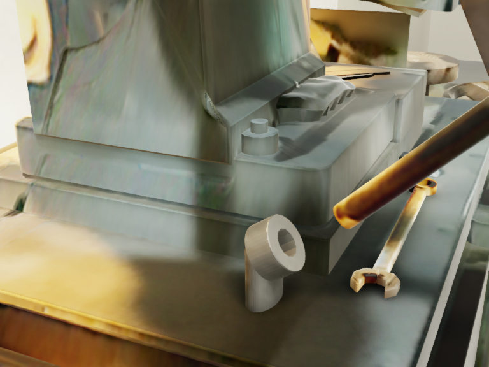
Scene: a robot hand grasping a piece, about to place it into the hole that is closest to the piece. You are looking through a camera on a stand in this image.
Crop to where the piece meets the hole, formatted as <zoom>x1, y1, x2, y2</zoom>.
<zoom>220, 110, 410, 300</zoom>
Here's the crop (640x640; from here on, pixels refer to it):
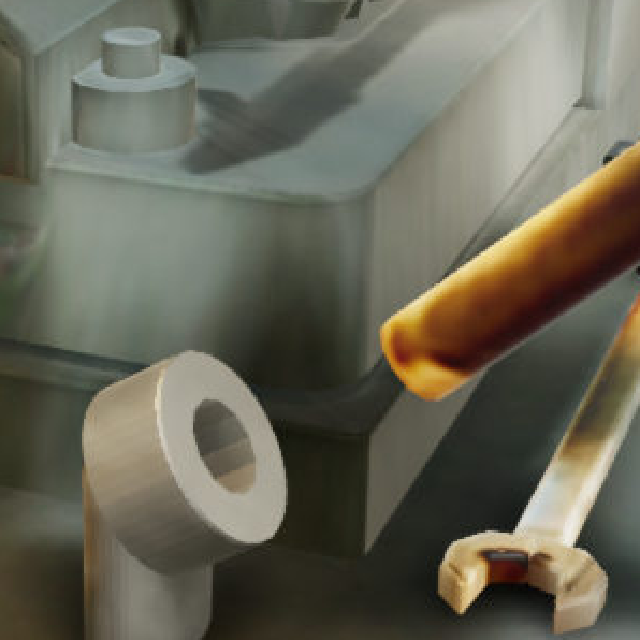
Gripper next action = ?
Tilt the piece's tail end 10° down in the image and 2° away from the camera, pivoting on its leading end. Then push it straight in.
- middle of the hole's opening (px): x=224, y=446
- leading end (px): x=413, y=360
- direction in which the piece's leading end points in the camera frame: [-0.65, 0.53, 0.54]
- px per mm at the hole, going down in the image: 7.0
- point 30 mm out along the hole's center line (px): x=396, y=370
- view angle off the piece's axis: 62°
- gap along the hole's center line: 33.2 mm
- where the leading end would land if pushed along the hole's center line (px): x=222, y=444
